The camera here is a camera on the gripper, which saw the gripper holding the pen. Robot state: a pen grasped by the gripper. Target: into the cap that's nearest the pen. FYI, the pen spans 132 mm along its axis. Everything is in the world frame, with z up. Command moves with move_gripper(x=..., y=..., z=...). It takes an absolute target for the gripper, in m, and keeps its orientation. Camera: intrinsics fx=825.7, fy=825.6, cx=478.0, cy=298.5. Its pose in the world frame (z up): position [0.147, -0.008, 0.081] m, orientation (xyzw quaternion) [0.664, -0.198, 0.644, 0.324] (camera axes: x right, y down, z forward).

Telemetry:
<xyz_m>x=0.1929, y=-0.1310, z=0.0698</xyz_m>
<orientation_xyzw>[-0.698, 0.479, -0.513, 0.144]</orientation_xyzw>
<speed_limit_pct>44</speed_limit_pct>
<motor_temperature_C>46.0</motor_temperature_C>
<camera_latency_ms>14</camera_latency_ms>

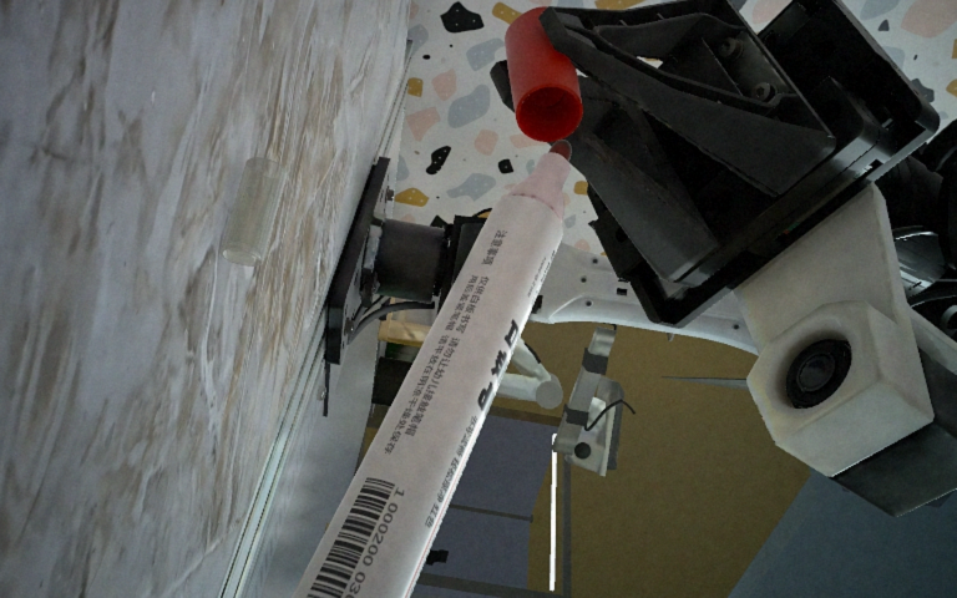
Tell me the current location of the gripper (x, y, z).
x=0.1929, y=-0.1310, z=0.0698
